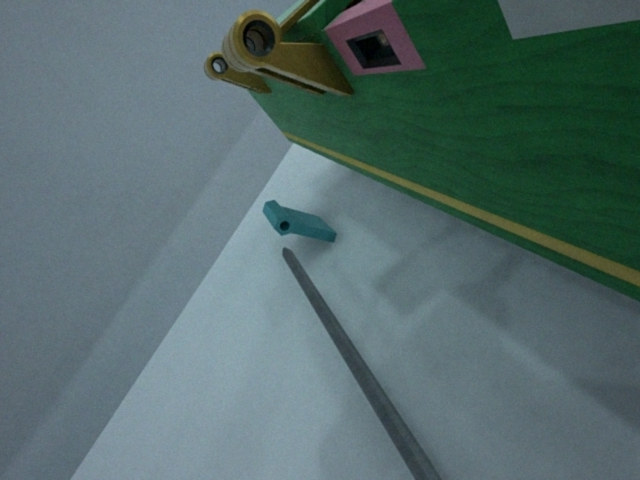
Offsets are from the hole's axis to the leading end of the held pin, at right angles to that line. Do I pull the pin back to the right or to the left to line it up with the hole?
right

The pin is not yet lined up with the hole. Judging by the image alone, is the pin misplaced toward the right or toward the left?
Toward the left

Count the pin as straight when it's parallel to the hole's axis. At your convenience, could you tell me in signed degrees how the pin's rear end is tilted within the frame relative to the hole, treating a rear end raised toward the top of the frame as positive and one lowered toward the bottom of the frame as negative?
-3°

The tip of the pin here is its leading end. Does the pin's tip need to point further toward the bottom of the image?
Yes

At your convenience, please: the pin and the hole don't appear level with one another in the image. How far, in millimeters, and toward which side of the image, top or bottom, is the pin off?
Toward the bottom, 1 mm
